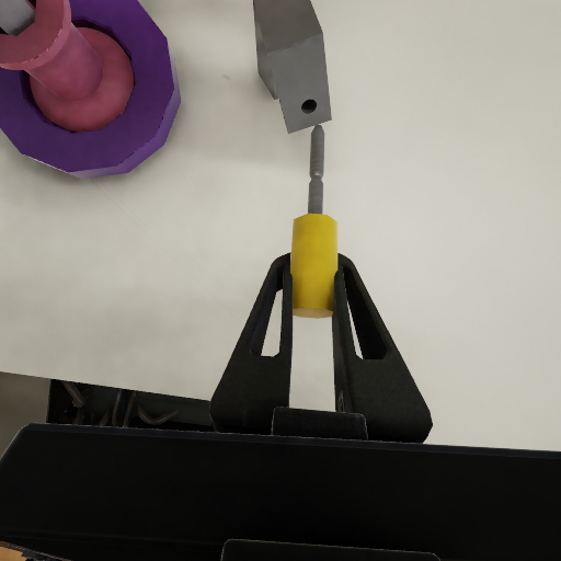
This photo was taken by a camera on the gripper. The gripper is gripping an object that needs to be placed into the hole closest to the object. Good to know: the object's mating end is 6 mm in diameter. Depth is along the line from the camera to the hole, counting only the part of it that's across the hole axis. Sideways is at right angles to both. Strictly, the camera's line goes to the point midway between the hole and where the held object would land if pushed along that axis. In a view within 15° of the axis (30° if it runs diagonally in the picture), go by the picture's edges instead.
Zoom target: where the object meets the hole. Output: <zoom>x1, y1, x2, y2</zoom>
<zoom>220, 80, 350, 210</zoom>
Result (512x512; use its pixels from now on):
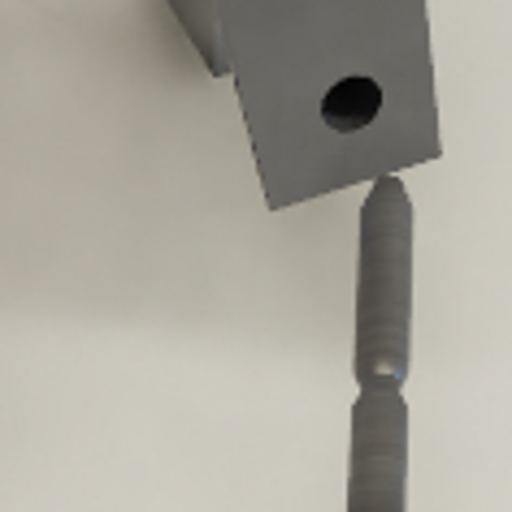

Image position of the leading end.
(388, 184)

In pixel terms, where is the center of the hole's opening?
(351, 104)

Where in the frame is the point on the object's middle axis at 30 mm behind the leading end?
(379, 415)

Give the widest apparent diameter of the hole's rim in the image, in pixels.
65 px

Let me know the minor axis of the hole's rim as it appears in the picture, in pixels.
51 px

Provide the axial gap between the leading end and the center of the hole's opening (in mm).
11.5 mm

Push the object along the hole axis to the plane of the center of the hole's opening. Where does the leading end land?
(366, 115)

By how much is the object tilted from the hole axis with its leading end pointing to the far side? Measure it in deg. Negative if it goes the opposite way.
-2

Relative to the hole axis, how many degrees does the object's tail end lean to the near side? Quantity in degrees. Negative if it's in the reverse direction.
-2

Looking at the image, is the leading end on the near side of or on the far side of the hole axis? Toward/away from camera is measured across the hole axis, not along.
Far side
